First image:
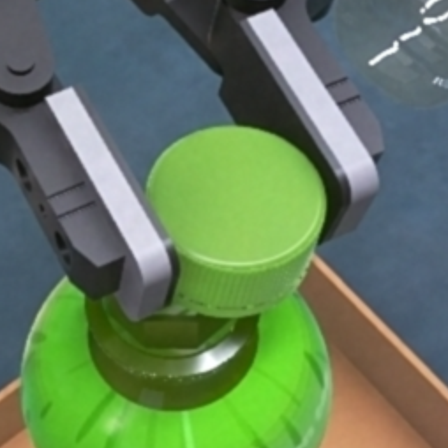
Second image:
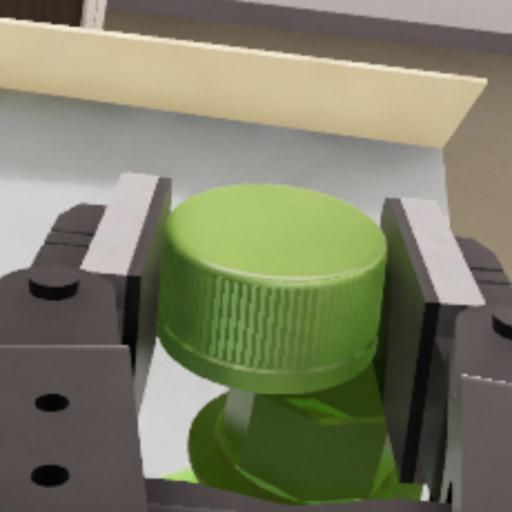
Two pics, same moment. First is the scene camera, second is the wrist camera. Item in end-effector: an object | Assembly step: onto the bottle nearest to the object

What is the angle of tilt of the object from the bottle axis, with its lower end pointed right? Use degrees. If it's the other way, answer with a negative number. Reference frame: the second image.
6
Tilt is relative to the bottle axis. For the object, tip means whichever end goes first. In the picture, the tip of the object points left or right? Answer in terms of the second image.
right
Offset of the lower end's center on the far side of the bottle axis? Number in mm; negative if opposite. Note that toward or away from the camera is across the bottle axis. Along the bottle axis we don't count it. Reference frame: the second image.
0.8
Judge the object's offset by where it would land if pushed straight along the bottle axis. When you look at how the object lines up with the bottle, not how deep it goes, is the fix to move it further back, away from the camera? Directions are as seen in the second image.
No
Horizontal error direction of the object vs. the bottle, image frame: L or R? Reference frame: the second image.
L
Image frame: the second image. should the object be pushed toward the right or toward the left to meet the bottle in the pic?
toward the right
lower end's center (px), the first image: (223, 243)
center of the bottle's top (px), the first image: (171, 264)
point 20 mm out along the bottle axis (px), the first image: (171, 208)
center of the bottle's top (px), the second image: (326, 370)
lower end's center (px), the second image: (266, 330)
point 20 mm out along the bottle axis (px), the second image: (358, 241)
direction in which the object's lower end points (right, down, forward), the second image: [-0.08, 0.93, 0.35]
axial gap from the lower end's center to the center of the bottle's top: 3.4 mm
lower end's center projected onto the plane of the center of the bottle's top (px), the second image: (261, 351)
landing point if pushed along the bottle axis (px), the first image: (222, 252)
